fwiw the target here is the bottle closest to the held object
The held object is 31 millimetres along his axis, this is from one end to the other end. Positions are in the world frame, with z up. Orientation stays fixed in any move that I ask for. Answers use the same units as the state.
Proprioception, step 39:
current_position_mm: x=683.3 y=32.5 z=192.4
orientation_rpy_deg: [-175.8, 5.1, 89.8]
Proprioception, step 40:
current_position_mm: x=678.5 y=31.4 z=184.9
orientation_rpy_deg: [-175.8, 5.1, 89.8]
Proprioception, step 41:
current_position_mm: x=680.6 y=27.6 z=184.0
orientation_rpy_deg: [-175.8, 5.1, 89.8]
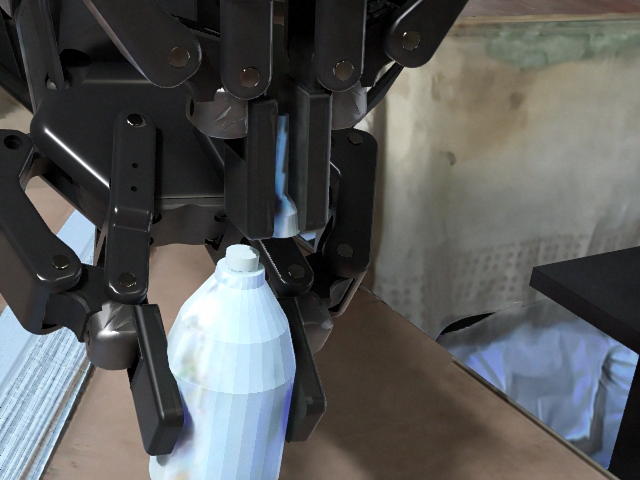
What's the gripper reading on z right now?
184.0
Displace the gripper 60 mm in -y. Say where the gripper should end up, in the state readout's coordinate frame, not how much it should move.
x=680.6 y=-32.4 z=184.0
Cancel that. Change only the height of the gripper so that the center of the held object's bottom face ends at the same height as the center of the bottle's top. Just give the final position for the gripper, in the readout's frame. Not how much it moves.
x=680.6 y=27.6 z=174.4
